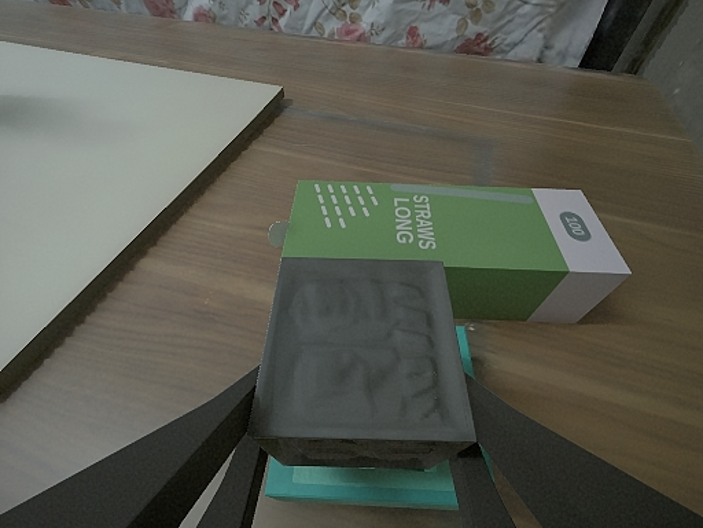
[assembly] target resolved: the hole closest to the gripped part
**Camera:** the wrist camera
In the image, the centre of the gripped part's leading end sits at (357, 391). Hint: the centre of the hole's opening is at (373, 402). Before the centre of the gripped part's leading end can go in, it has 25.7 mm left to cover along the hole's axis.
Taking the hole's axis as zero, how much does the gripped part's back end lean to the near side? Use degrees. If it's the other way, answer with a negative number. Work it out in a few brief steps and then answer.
If it were straight, the gripped part would be seen about 17° from end-on
It's seen about 17° from end-on
Its back end leans 17 - 17 = 0°
Answer: 0
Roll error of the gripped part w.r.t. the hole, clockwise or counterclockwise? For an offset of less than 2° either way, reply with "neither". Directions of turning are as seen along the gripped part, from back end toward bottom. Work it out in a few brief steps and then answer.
Across its bottom, its midline runs from (291, 389) to (422, 392)
Matched to the hole, that would run from (291, 388) to (422, 394)
So it's rolled about 1° counterclockwise
Answer: neither
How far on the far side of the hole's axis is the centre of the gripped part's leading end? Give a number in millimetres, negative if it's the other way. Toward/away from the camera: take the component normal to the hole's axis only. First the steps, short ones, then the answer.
Bottom at (357, 391), hole at (373, 402)
Gap along the axis ≈ 25.7 mm
Pushed straight in, it lands at (355, 408)
Its miss has a component of 9.7 px to the near side
Scale that way ≈ 2.21 px/mm
Offset = 9.7 / 2.21 = 4.4 mm
Answer: -4.4
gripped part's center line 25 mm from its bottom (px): (358, 369)
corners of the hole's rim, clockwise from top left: (321, 346), (424, 350), (437, 472), (309, 465)
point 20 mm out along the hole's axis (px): (376, 388)
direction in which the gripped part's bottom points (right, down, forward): [-0.01, 0.61, 0.79]
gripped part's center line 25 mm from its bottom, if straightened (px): (358, 368)
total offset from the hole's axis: 8.8 mm
